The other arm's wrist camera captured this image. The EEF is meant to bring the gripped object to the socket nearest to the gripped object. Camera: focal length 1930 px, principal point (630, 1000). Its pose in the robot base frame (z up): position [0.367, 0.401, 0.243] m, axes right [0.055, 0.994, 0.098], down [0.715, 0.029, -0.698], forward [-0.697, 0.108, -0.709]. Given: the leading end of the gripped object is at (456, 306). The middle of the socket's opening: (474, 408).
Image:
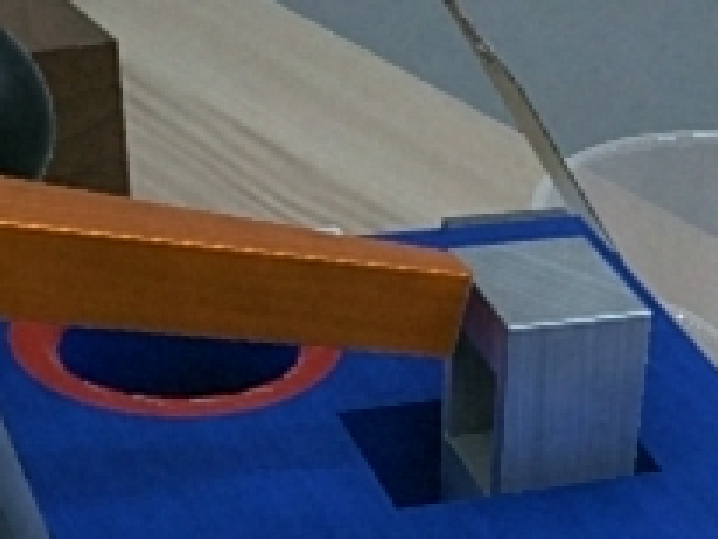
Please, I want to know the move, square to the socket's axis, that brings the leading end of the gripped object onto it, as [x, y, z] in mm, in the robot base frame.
[1.0, 0.4, -9.9]
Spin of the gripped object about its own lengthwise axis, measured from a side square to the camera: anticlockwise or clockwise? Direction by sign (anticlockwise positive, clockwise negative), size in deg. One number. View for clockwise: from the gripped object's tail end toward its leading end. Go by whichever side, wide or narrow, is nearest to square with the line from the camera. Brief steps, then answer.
Across its leading end, its midline runs from (445, 347) to (466, 263)
Square to the camera, that would run from (453, 352) to (459, 259)
So it's rolled about 22° clockwise
Answer: -22
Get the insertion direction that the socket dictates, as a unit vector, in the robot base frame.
[-0.35, 0.94, 0.00]
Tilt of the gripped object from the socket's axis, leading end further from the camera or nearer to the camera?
further
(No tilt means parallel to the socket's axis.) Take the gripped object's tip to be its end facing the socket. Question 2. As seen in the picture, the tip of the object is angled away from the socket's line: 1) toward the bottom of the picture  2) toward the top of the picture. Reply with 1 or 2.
1
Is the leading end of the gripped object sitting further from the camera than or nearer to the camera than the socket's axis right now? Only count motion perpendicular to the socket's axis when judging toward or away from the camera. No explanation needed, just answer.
nearer
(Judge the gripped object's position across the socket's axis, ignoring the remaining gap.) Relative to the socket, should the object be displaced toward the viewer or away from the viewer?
Away from the viewer
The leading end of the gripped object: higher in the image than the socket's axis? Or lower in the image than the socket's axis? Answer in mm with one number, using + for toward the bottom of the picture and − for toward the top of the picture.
-9.2
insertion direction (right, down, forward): [0.91, -0.22, 0.34]
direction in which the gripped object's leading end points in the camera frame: [0.82, -0.11, 0.56]
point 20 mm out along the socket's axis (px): (268, 434)
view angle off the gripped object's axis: 60°
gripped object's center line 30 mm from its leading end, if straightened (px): (126, 340)
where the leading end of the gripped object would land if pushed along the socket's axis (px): (474, 304)
